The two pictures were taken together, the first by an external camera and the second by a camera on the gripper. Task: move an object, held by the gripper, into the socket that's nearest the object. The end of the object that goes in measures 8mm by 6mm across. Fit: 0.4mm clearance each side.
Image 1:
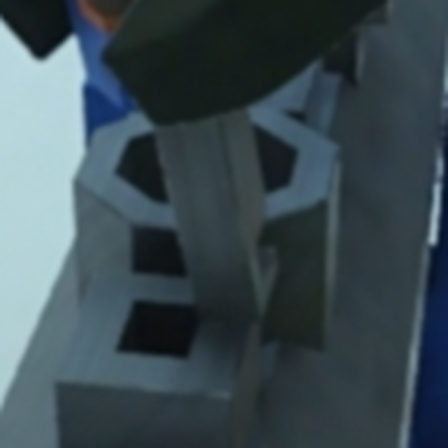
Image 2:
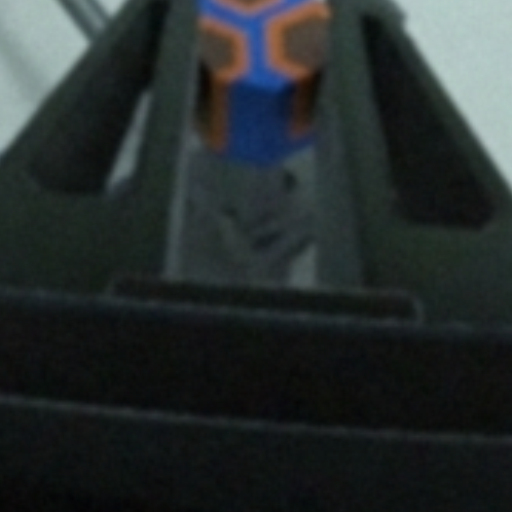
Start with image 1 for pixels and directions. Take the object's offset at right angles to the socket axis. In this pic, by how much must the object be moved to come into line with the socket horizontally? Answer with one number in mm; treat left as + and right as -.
+7 mm

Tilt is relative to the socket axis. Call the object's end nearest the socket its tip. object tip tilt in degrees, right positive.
9

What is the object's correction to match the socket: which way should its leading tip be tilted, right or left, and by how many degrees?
Left, 9 degrees

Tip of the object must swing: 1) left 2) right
1

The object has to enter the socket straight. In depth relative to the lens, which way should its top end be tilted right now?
Away from the lens

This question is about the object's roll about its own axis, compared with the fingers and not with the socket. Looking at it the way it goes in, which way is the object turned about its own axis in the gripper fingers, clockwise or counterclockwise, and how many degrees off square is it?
35° counterclockwise

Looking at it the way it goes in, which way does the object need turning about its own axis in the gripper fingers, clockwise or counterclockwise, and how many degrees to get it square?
35° clockwise

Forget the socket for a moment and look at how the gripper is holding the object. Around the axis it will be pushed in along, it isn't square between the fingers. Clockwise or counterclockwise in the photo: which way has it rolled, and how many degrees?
counterclockwise, 35 degrees

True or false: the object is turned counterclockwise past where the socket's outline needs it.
False

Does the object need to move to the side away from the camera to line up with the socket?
No

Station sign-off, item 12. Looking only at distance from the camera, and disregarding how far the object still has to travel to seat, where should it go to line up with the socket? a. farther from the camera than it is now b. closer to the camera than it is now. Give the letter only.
b

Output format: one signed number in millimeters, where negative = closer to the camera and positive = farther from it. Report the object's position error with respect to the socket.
3
